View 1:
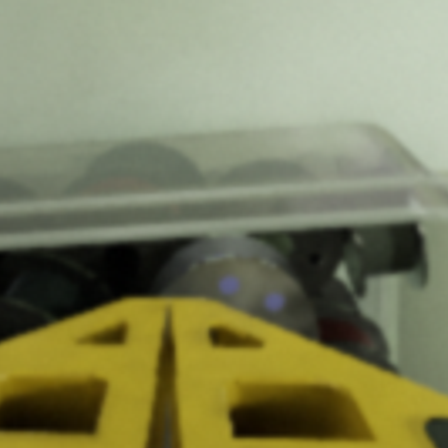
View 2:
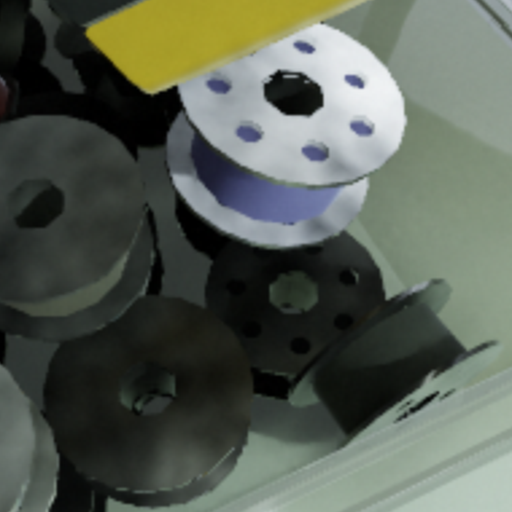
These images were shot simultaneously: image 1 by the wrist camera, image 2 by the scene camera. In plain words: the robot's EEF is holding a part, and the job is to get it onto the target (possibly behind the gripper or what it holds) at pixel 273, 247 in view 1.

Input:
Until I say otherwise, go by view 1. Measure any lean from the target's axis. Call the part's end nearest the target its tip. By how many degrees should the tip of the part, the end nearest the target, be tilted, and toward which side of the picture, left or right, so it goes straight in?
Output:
3° to the right
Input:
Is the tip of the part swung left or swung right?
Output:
It's swung left.
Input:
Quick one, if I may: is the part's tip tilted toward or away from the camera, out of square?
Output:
Away
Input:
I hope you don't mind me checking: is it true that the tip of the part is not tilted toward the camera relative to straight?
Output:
Yes
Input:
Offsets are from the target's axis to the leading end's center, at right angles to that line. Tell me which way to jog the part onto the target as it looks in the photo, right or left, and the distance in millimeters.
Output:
Right, 7.9 millimeters
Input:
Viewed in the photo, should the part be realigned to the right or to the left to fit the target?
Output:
Right
